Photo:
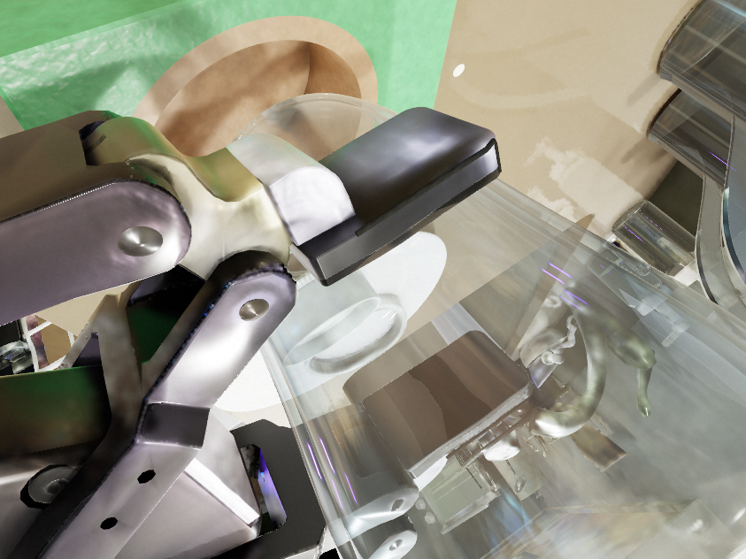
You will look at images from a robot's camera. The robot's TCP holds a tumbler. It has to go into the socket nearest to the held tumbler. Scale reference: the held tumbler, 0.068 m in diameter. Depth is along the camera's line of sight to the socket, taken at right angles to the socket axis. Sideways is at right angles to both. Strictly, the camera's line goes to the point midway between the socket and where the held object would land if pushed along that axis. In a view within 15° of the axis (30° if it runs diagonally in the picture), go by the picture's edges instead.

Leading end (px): (311, 192)
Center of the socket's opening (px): (262, 152)
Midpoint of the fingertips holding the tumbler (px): (509, 255)
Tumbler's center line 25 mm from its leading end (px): (345, 232)
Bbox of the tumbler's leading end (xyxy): [210, 91, 399, 275]
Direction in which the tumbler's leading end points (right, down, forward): [-0.38, -0.48, 0.79]
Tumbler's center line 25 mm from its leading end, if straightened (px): (355, 249)
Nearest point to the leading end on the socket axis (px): (281, 178)
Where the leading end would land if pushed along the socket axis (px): (292, 168)
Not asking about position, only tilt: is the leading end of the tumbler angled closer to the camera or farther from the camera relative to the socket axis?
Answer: Farther
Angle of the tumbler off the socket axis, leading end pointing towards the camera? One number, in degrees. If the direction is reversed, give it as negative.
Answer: -21
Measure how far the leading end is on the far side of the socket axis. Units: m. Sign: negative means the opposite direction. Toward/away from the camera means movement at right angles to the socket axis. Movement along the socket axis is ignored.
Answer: 0.015
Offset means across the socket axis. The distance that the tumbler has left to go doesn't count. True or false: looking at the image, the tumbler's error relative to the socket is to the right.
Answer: True
